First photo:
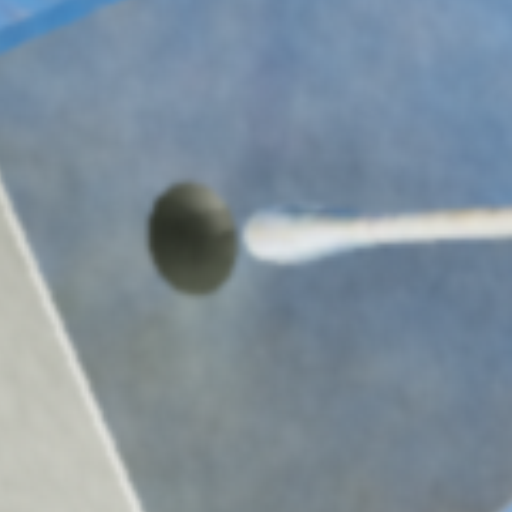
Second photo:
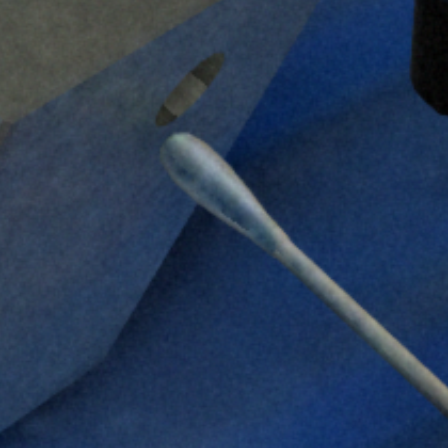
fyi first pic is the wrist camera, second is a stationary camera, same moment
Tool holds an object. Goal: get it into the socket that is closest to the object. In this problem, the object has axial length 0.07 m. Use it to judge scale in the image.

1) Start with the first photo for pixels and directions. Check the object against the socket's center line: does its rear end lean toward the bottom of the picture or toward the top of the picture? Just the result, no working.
Down
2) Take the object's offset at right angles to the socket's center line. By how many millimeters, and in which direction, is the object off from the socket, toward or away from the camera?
5.1 mm away from the camera
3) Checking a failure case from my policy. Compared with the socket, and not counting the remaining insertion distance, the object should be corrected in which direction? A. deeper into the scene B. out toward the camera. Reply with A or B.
B
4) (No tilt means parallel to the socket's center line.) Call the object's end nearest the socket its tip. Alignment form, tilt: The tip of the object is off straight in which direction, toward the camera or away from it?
The tip is off straight by 4° away from the camera.
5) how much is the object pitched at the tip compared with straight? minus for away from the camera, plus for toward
-4°
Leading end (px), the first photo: [254, 234]
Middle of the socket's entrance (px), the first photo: [193, 238]
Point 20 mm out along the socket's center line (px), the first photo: [371, 197]
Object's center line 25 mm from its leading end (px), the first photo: [475, 223]
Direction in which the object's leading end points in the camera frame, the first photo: [-0.69, 0.08, 0.72]
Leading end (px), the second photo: [167, 141]
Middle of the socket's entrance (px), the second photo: [189, 89]
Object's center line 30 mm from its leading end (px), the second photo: [399, 357]
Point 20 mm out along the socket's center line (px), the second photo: [349, 237]
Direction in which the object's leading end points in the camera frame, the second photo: [-0.70, -0.64, 0.31]
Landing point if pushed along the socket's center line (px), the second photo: [157, 132]
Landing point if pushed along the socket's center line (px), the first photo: [243, 237]
